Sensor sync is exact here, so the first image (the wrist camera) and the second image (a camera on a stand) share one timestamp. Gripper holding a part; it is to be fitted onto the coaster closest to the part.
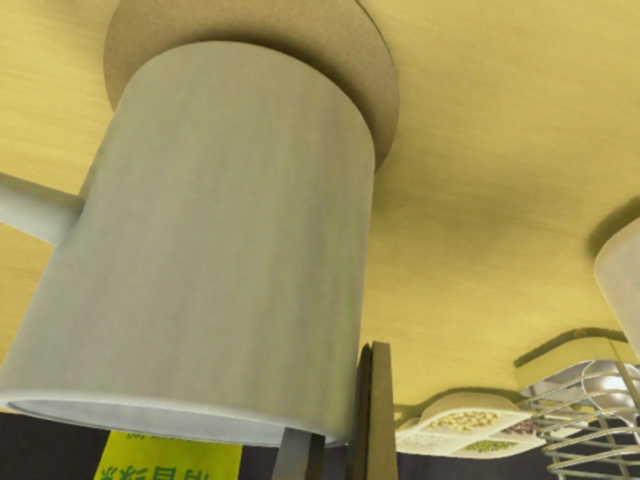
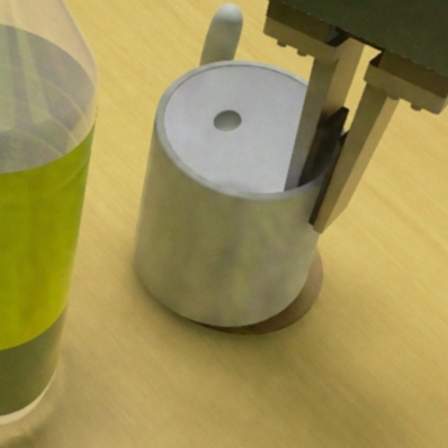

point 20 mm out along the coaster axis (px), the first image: (247, 157)
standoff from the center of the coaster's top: 7.0 mm
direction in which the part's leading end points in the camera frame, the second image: [-0.11, 0.53, 0.84]
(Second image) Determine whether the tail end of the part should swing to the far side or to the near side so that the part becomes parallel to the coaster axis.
far side
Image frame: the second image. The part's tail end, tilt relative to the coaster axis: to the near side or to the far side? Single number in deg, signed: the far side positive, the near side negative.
-7
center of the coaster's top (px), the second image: (231, 250)
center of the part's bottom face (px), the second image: (221, 251)
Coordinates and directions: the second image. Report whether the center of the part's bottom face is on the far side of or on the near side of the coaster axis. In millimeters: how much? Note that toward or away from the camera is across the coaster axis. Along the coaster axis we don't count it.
near side, 9.7 mm
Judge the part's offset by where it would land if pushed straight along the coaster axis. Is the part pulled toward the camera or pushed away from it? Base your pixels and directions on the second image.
pulled
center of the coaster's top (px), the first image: (255, 122)
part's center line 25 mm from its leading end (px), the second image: (228, 221)
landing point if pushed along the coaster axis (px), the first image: (254, 147)
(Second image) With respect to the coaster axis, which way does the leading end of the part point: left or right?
right
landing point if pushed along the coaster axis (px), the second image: (218, 260)
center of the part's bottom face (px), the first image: (252, 158)
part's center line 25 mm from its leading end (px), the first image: (238, 213)
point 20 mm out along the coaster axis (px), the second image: (241, 225)
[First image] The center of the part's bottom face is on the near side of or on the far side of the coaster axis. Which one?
far side
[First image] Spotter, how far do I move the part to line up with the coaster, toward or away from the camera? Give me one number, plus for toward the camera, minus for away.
+10.5 mm
